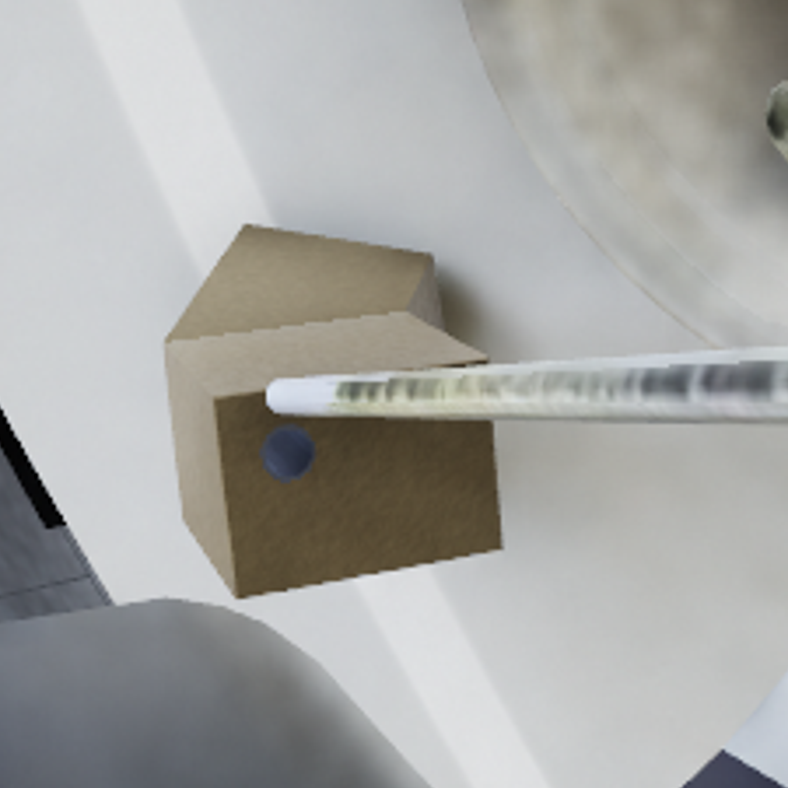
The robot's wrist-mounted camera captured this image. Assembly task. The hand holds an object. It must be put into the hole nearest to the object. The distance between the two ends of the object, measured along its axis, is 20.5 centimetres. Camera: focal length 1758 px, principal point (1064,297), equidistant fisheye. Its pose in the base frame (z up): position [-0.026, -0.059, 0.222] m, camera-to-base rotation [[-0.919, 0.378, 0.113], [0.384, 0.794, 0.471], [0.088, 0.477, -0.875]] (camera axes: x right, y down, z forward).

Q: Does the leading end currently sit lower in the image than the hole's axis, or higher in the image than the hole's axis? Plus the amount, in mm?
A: 8.2 mm higher
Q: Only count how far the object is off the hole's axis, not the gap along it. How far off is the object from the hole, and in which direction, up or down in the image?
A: 8.2 mm up
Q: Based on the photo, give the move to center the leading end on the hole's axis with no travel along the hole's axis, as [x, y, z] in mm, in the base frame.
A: [2.8, 7.4, 2.1]
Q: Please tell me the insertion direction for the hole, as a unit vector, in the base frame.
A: [0.60, 0.00, -0.80]
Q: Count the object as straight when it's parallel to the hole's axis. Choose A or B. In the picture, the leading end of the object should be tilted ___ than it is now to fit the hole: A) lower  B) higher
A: B
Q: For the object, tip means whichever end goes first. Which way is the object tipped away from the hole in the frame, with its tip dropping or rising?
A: dropping
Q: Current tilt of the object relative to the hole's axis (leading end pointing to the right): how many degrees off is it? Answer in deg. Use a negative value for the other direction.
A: -4
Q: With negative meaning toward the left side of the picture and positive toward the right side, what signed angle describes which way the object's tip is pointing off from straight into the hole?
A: -4°
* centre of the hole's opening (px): (288,453)
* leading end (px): (282,396)
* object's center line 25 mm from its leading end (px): (341,395)
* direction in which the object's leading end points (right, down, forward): [-0.66, 0.05, 0.75]
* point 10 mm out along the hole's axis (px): (307,472)
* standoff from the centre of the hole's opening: 3.0 mm
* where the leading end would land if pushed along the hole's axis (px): (277,391)
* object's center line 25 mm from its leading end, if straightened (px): (333,442)
